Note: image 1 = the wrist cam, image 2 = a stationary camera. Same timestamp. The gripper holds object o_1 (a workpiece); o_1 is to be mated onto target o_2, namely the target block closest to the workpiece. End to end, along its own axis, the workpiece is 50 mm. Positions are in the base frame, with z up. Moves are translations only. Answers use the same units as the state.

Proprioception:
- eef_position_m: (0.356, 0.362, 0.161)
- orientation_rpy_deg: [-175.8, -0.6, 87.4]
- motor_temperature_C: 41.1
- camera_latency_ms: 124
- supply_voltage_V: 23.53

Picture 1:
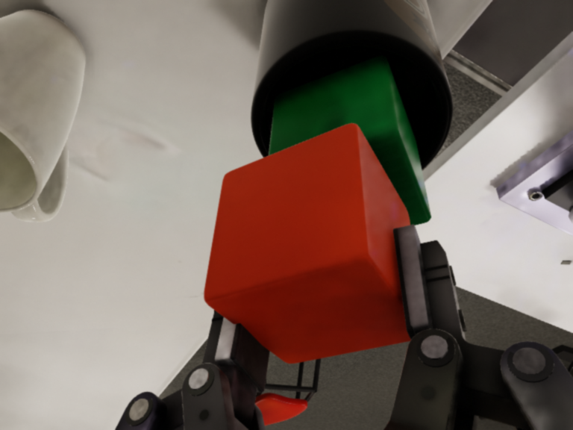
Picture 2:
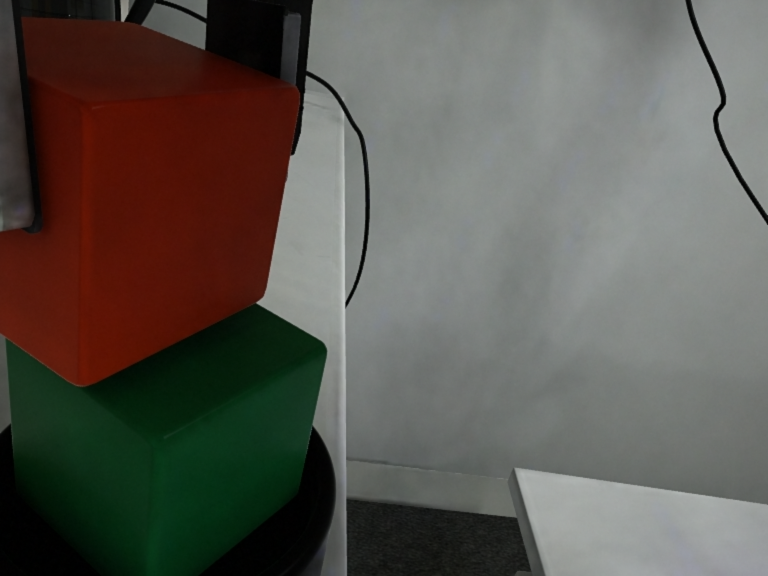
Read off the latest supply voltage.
23.53 V
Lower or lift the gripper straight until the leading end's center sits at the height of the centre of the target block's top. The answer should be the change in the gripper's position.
(0.000, 0.000, -0.007)
